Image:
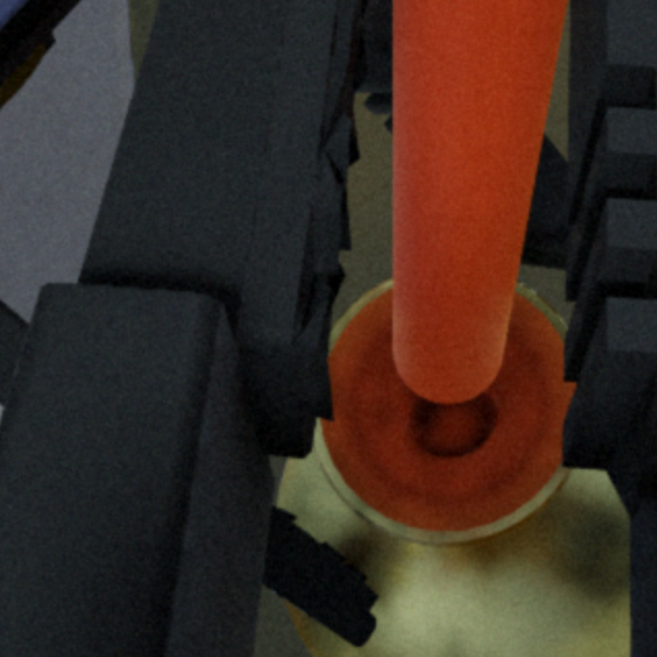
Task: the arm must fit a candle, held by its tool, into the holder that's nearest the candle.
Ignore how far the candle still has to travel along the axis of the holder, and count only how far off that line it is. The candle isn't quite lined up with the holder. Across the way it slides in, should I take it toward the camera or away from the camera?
away
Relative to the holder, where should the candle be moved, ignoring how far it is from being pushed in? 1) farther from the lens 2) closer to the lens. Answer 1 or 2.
1
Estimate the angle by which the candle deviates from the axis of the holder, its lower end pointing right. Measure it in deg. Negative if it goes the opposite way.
-6
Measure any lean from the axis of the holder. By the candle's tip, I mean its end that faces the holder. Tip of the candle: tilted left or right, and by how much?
Left by 6°
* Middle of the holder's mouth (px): (447, 395)
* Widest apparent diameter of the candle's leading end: 110 px
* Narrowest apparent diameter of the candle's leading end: 106 px
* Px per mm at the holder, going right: 8.1
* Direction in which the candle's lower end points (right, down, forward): [-0.03, 0.55, 0.83]
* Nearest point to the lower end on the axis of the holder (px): (430, 322)
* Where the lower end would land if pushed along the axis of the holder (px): (462, 423)
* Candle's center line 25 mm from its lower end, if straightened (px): (429, 263)
